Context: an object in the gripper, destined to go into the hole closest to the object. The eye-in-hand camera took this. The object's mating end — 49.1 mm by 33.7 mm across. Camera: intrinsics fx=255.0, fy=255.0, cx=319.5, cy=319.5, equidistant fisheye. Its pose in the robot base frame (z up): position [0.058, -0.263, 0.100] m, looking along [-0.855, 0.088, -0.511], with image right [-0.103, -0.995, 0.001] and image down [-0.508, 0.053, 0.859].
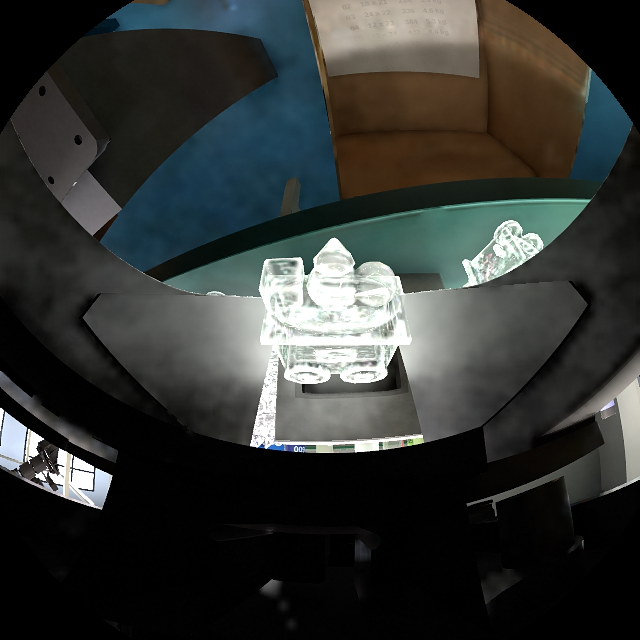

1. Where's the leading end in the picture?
(335, 354)
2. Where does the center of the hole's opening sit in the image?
(350, 360)
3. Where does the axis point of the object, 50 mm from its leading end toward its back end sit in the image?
(332, 298)
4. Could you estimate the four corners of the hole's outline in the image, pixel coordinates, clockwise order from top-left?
(303, 331), (393, 327), (401, 389), (301, 394)
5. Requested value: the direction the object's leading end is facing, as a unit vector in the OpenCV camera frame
[0.08, 0.53, 0.85]
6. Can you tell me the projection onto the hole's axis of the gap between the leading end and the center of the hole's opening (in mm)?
4 mm
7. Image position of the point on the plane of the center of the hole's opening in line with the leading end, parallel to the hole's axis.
(335, 357)
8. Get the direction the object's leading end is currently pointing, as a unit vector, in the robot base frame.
[-1.00, 0.03, 0.02]
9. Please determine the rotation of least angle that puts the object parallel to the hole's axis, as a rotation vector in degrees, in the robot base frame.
[0, -1, 0]
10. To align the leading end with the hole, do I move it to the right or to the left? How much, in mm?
Right, 8 mm
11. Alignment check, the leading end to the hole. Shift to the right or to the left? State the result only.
Right
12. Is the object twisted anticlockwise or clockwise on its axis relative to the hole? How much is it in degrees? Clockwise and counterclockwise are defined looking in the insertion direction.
Clockwise, 1 degree
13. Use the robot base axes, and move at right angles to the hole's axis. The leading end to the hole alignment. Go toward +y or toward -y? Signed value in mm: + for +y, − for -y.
-8
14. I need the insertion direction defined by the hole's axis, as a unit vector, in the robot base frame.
[-1.00, 0.03, 0.00]
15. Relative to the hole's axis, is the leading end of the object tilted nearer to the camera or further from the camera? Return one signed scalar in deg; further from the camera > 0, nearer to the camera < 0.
-1
